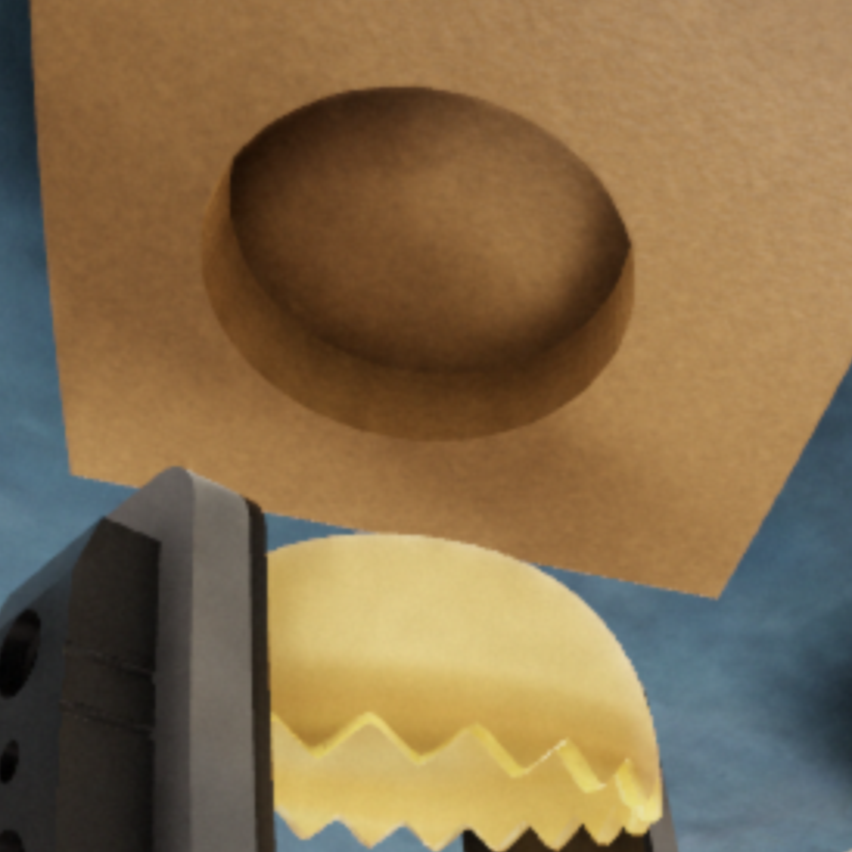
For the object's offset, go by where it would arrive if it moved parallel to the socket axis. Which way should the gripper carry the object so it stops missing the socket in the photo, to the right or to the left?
It should carry it to the left.
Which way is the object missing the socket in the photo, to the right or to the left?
It's missing it to the right.
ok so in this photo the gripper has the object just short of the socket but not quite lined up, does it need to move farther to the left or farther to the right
farther to the left
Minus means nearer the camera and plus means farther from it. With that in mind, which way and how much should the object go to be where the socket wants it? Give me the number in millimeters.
-6.0 mm
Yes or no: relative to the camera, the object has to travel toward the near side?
Yes
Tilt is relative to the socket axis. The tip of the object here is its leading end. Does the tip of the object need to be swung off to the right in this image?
Yes.
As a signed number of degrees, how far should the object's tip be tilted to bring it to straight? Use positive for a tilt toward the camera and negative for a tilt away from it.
-16°
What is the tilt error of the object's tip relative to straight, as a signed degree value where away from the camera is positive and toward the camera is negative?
-16°
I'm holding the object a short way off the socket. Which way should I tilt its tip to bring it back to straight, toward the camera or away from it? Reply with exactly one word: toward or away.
away
